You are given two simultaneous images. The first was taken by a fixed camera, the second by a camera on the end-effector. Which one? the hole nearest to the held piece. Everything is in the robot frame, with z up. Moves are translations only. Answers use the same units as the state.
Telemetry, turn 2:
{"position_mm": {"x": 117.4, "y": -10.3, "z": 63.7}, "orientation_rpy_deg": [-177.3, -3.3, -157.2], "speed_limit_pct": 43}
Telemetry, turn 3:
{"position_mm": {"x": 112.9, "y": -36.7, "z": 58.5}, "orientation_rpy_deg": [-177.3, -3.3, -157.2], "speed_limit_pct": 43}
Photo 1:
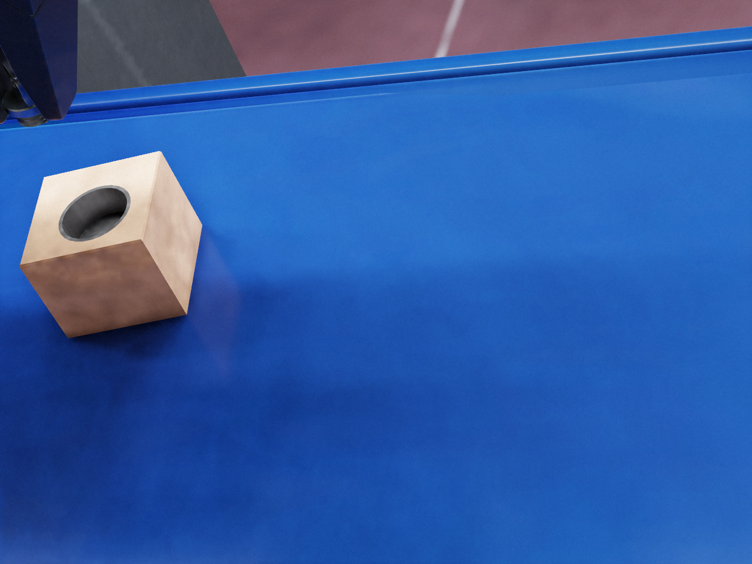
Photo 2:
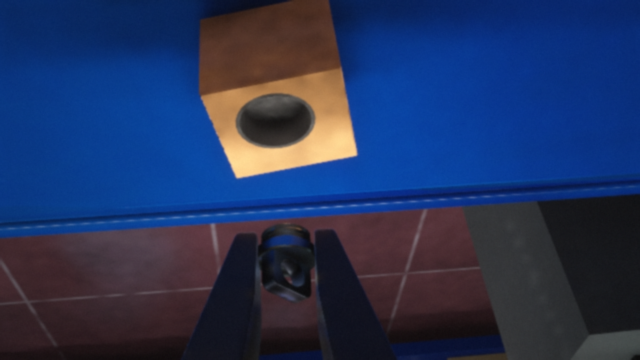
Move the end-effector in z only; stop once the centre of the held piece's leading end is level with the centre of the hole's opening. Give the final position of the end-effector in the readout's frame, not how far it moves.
{"x": 112.9, "y": -36.7, "z": 27.9}

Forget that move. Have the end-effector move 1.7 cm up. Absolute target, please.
{"x": 112.9, "y": -36.7, "z": 75.5}
